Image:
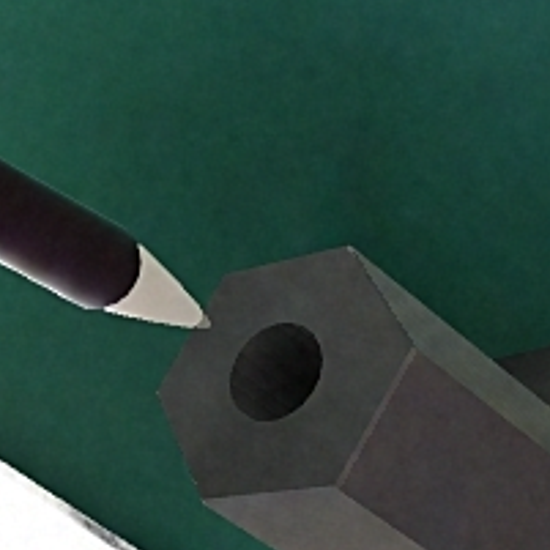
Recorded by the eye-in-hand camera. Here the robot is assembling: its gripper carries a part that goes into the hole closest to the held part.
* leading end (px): (208, 324)
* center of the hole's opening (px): (274, 371)
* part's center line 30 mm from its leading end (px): (49, 237)
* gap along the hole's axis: 12.3 mm
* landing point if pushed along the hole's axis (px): (275, 373)
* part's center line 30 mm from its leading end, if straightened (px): (25, 192)

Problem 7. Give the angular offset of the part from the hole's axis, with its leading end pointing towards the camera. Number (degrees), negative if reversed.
-13

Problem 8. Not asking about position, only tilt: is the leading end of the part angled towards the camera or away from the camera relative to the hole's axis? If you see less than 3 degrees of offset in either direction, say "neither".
away

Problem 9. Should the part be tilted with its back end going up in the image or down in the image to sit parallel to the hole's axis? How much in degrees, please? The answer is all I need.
up, 4 degrees

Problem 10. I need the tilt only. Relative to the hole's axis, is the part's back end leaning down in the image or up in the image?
down
